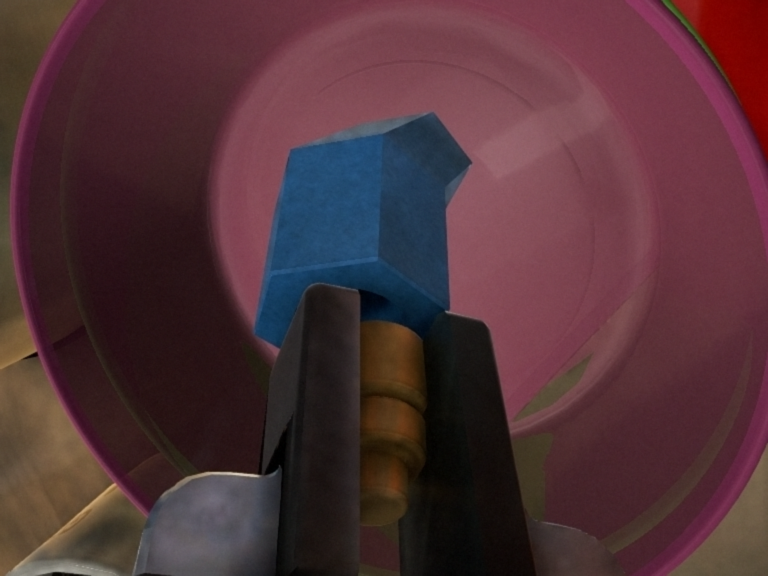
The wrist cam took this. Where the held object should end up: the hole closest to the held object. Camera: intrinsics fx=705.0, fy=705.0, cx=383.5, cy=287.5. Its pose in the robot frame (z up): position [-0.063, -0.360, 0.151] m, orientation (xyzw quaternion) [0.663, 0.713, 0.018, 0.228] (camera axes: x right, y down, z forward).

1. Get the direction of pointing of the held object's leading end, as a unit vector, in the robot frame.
[-0.38, -0.29, -0.88]
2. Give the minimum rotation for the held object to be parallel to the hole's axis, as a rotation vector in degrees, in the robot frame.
[1, 7, -3]
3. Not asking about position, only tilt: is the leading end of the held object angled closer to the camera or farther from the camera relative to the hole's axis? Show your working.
Leading end at (374, 356)
20 mm back along its center line: (373, 479)
If it were straight, that would be at (368, 490)
The difference has a component of 9.2 px closer to the camera
At about 3.35 px/mm, that's 9.2 / 3.35 = 2.7 mm
Its rear end leans asin(2.7 / 20) = 8° that way, so its leading end points farther from the camera
=> Farther
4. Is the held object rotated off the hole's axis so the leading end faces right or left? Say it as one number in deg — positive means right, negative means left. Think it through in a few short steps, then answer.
Leading end at (374, 356)
20 mm back along its center line: (373, 479)
If it were straight, that would be at (368, 490)
The difference has a component of 3.6 px right
At about 8.11 px/mm, that's 3.6 / 8.11 = 0.4 mm
Its rear end leans asin(0.4 / 20) = 1° that way, so its leading end points left
=> -1
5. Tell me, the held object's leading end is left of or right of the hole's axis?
Right
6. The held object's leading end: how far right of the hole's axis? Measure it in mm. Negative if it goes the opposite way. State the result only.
3.9
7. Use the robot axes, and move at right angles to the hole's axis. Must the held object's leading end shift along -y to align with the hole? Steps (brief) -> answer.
Move right ≈ -3.9 mm, along [0.04, 0.95, -0.31]
Move farther from the camera ≈ 0.1 mm, along [0.86, -0.19, -0.47]
y: -3.9 × 0.95 + 0.1 × -0.19 = -3.7 mm
=> Yes
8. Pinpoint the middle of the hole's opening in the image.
(348, 323)
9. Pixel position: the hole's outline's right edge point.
(405, 326)
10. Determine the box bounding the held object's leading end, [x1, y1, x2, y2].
[320, 318, 427, 390]
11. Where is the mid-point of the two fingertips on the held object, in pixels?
(377, 347)
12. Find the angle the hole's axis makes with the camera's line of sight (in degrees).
54°
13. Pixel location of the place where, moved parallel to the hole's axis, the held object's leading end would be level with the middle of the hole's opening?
(375, 324)
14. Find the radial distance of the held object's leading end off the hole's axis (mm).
3.9 mm
